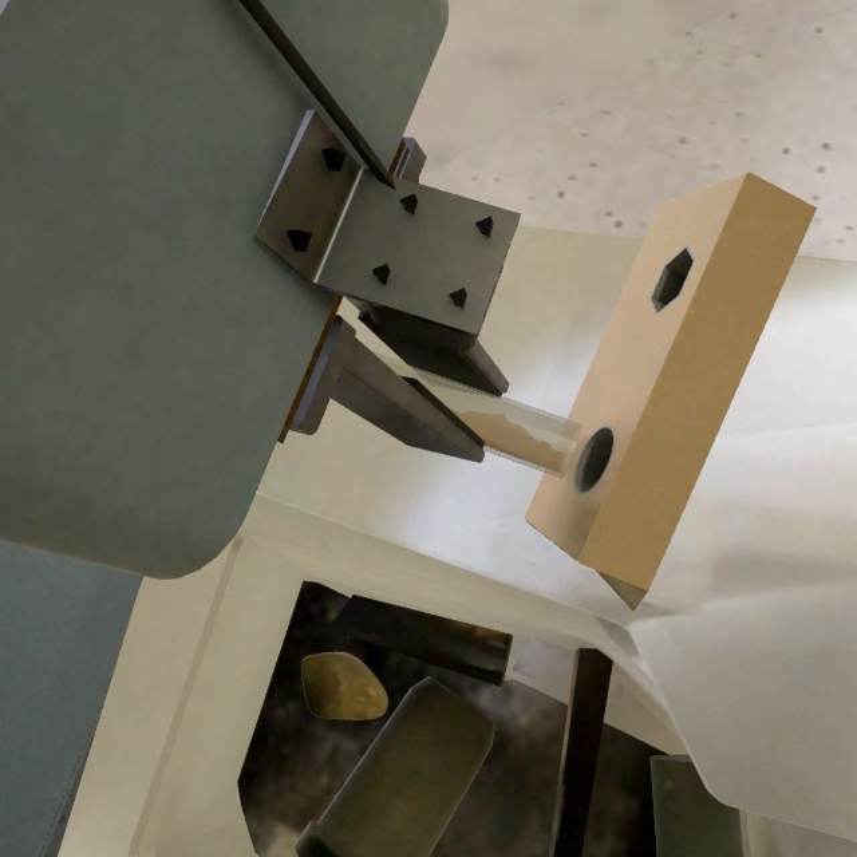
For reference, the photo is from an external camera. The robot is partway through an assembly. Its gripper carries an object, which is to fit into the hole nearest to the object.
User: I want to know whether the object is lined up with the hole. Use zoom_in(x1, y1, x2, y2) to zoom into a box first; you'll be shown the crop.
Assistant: zoom_in(440, 320, 710, 590)
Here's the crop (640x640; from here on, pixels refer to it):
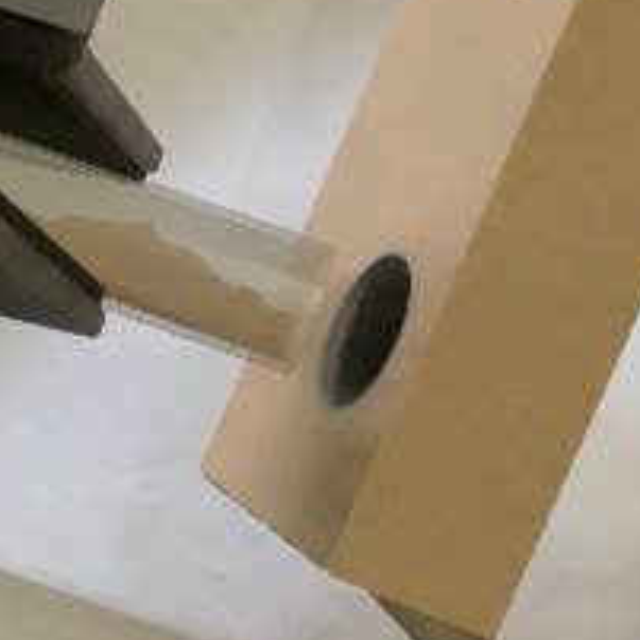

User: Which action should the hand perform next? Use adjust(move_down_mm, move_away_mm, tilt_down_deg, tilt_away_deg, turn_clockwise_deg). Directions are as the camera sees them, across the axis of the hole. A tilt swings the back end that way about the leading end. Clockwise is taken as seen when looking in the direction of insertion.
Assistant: adjust(-0.3, -10.8, -4, -14, 0)
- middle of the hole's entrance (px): x=364, y=330
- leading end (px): x=312, y=310
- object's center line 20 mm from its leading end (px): x=176, y=262
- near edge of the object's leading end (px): x=319, y=315
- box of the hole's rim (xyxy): [320, 253, 410, 407]
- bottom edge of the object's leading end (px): x=288, y=375
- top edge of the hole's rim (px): x=397, y=254
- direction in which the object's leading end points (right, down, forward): [0.94, 0.33, -0.05]
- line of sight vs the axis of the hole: 67°
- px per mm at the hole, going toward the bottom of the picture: 7.4
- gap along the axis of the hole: 4 mm
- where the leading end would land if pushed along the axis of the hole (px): x=335, y=320
